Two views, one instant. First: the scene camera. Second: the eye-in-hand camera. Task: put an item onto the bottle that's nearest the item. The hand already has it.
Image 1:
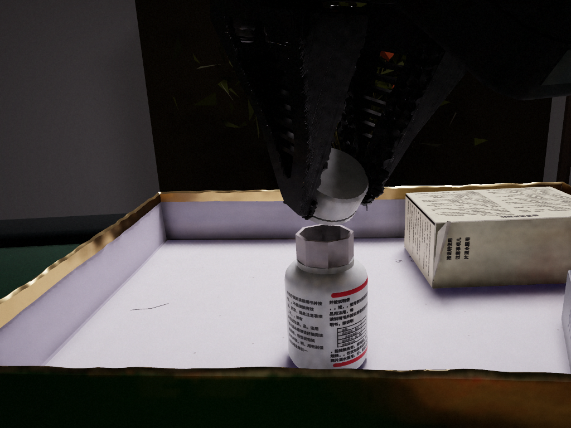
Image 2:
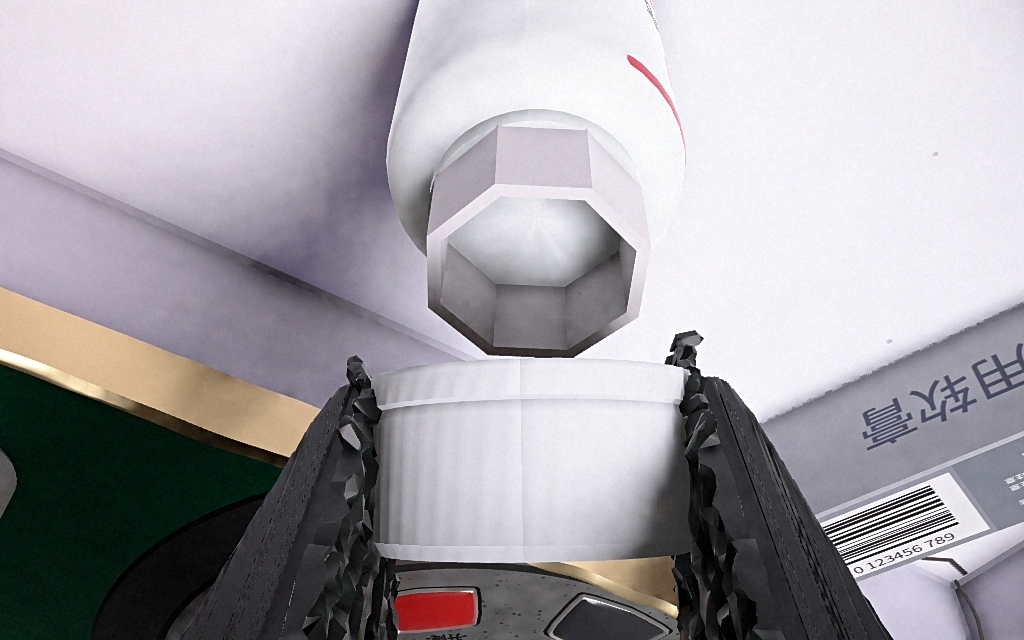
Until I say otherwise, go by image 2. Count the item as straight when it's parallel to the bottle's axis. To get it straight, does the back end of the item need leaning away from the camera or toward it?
Toward the camera
